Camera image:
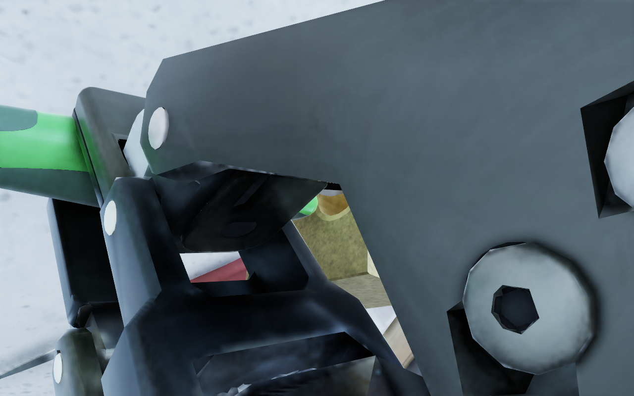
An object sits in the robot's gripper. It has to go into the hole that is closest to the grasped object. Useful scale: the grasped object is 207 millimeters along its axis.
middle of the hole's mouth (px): (336, 192)
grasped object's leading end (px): (314, 203)
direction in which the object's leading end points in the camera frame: [0.74, 0.14, 0.66]
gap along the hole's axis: 3 mm
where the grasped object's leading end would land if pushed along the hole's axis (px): (321, 207)
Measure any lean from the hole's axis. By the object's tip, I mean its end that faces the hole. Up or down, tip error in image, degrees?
Up 12°
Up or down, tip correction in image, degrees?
Down 12°
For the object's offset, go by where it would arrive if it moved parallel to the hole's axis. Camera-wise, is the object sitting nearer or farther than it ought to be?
farther
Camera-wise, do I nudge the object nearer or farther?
nearer
